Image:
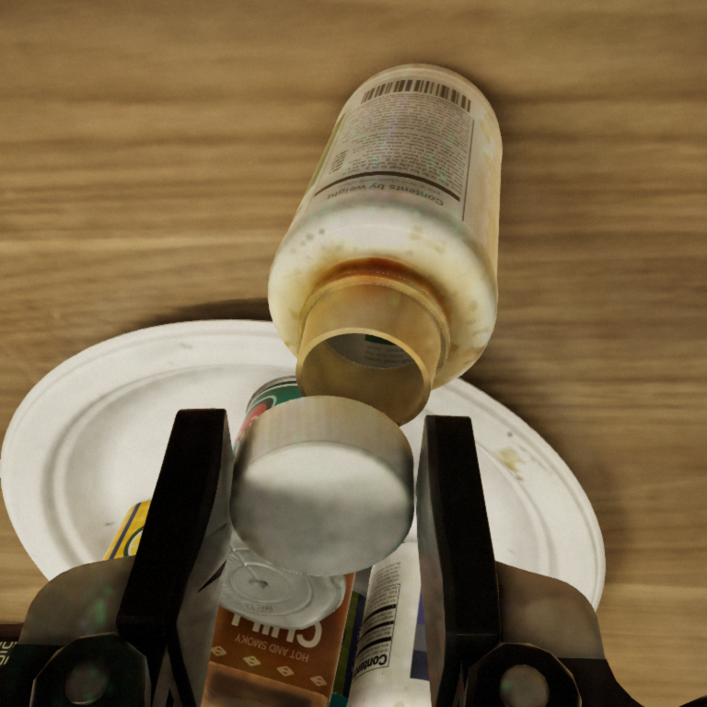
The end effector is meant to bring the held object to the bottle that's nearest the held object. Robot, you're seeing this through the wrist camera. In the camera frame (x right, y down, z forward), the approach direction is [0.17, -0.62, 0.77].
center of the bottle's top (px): [362, 383]
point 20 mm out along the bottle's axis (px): [340, 473]
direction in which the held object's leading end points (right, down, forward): [0.00, -0.54, 0.84]
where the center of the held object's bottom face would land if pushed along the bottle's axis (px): [338, 412]
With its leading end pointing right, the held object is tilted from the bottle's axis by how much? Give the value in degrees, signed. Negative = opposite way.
-8
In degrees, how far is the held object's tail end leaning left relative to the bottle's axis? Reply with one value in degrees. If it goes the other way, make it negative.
-8
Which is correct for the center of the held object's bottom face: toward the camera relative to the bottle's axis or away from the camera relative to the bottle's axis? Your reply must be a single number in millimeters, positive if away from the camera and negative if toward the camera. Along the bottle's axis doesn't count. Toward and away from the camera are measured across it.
7.7
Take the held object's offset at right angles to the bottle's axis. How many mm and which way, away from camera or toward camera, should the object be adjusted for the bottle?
7.7 mm toward the camera.
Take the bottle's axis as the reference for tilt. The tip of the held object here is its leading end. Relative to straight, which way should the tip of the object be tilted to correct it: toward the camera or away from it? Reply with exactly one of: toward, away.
toward
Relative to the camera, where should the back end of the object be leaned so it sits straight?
Away from the camera
